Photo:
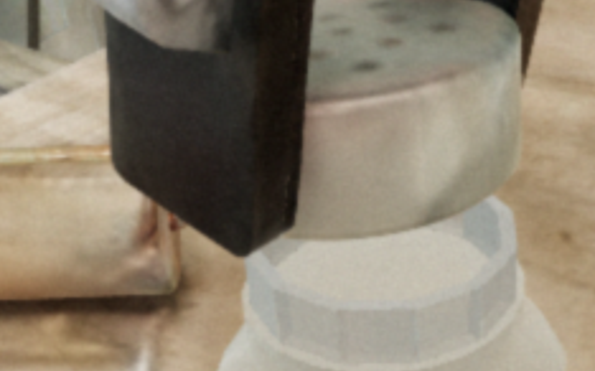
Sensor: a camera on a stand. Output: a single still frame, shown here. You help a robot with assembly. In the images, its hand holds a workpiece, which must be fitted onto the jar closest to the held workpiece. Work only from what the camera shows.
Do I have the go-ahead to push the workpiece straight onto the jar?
No. Tilt the workpiece's upper end 3° right and 4° toward the camera, pivoting on its leading end. Shift the workpiece 2 mm right and 1 mm away from the camera. Then guide it straight on.

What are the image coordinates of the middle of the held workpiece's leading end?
[357, 164]

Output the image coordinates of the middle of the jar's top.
[380, 230]

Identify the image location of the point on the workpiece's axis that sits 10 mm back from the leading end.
[349, 85]

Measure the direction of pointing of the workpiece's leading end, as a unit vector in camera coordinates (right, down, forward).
[0.07, 0.82, 0.56]

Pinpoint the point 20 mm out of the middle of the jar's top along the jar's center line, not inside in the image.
[374, 85]

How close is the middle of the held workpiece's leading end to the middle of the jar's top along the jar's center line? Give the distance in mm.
10 mm

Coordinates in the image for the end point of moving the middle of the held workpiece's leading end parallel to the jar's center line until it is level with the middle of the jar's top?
[361, 235]
